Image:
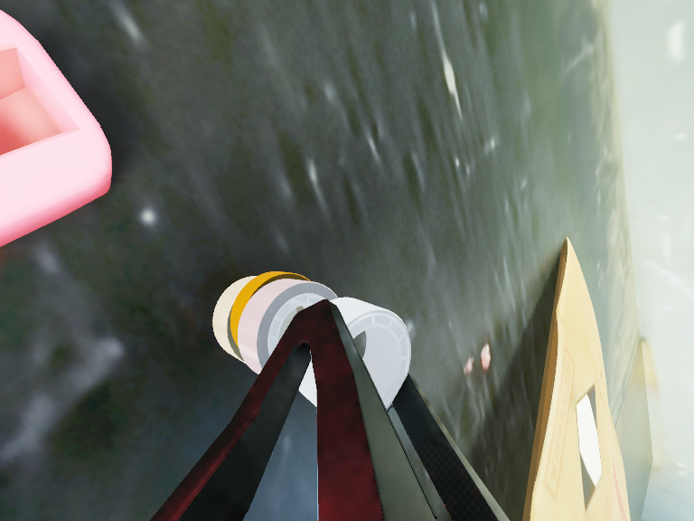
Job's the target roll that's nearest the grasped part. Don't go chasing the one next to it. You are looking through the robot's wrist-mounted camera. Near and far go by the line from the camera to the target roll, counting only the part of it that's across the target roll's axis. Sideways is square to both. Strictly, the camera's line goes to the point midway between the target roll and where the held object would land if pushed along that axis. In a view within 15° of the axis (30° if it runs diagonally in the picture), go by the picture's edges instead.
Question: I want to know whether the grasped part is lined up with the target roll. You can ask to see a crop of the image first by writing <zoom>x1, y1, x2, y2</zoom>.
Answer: <zoom>190, 220, 390, 420</zoom>
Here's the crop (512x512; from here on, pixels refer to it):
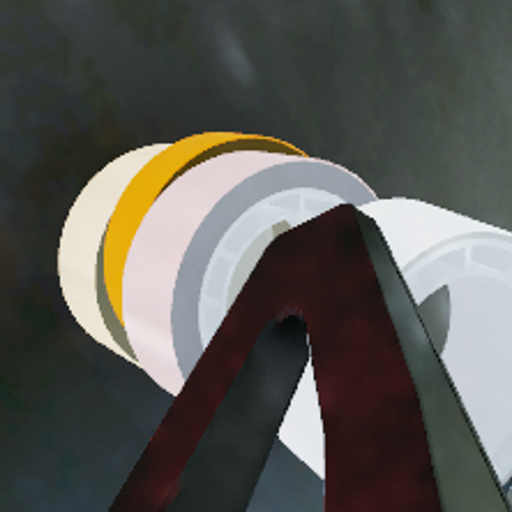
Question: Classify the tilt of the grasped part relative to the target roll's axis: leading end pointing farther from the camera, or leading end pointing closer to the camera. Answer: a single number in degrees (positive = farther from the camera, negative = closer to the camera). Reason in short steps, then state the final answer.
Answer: If it were straight, the grasped part would be seen about 42° from end-on
It's seen about 41° from end-on
Its rear end leans 42 - 41 = 1° closer to the camera, so its leading end points farther from the camera
Answer: +1
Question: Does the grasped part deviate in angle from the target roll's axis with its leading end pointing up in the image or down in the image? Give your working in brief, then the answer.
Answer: Leading end at (378, 332)
10 mm back along its center line: (424, 358)
If it were straight, that would be at (428, 350)
The difference has a component of 9.3 px down in the image
At about 8.24 px/mm, that's 9.3 / 8.24 = 1.1 mm
Its rear end leans asin(1.1 / 10) = 6° that way, so its leading end points up in the image
Answer: Up
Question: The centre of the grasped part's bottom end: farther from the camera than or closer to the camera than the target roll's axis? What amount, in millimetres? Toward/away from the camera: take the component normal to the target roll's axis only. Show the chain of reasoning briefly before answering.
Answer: Leading end at (378, 332), target roll at (297, 296)
Gap along the axis ≈ 25.1 mm
Pushed straight on, it lands at (278, 295)
Its miss has a component of 17.1 px closer to the camera
Scale that way ≈ 5.15 px/mm
Offset = 17.1 / 5.15 = 3.3 mm
Answer: Closer, 3.3 mm
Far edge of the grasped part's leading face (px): (467, 364)
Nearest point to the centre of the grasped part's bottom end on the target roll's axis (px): (398, 331)
